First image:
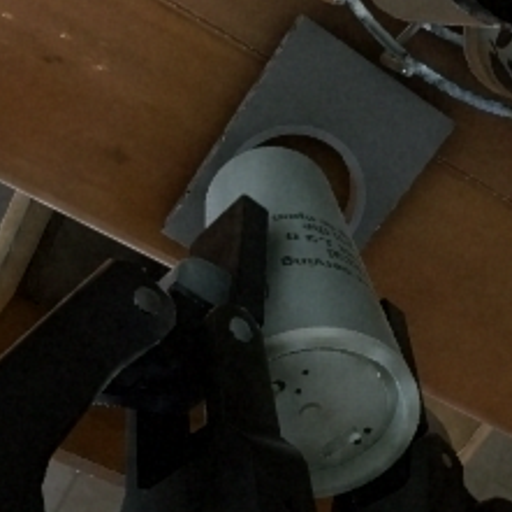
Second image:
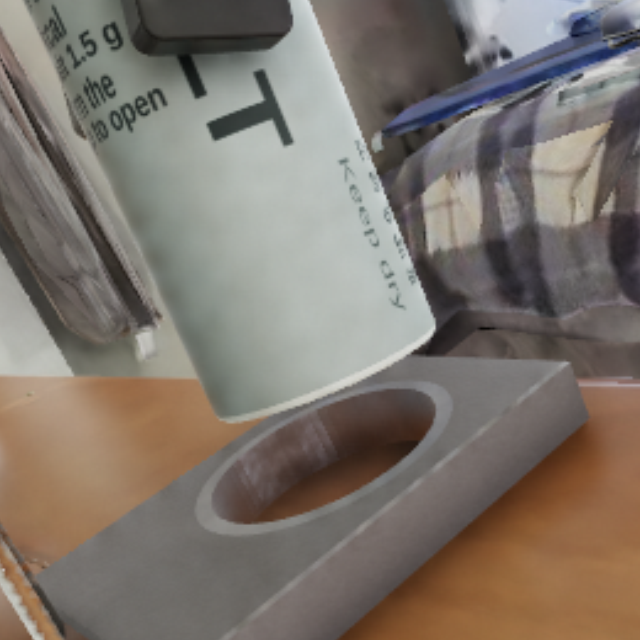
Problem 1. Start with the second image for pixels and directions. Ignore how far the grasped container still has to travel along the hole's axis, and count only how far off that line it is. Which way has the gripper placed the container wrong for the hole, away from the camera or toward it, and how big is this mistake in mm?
Toward the camera, 6.6 mm.
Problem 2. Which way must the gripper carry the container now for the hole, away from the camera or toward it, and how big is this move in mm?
Away from the camera, 6.6 mm.
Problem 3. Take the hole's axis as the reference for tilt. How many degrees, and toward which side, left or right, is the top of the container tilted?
2.1 degrees, right
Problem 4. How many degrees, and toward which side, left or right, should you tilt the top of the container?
2.1 degrees, left
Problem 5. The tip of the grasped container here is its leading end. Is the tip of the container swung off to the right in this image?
No.
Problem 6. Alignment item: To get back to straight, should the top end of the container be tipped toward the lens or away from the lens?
The top end should be tipped 8.7° toward the lens.
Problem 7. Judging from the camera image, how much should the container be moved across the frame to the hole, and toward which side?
6.8 mm toward the left
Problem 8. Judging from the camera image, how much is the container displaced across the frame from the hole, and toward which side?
6.8 mm toward the right
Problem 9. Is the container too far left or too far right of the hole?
right
